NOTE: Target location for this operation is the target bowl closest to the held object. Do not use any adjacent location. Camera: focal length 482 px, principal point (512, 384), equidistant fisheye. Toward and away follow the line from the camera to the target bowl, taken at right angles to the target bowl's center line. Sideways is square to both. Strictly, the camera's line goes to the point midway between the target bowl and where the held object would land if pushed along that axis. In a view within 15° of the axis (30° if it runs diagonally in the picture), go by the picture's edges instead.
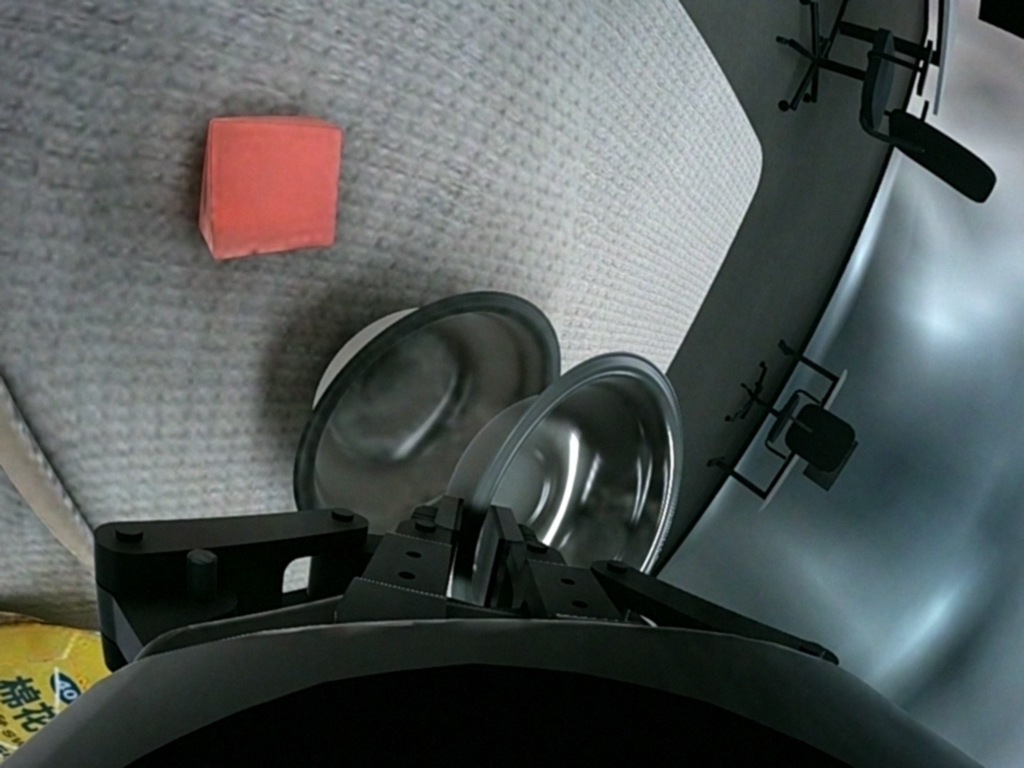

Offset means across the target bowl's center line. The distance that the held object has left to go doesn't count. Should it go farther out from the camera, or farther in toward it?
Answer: Farther in toward the camera, 25.0 mm.
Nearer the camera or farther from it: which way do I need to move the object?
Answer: Nearer the camera.
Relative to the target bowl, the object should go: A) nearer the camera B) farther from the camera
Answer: A
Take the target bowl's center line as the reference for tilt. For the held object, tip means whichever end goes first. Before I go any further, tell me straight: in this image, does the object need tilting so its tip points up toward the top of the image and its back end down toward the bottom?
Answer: Yes
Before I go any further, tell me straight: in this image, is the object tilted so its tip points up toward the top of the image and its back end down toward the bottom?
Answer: No
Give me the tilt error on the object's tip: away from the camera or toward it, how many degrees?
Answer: Away from the camera, 16°
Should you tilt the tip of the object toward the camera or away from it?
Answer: toward
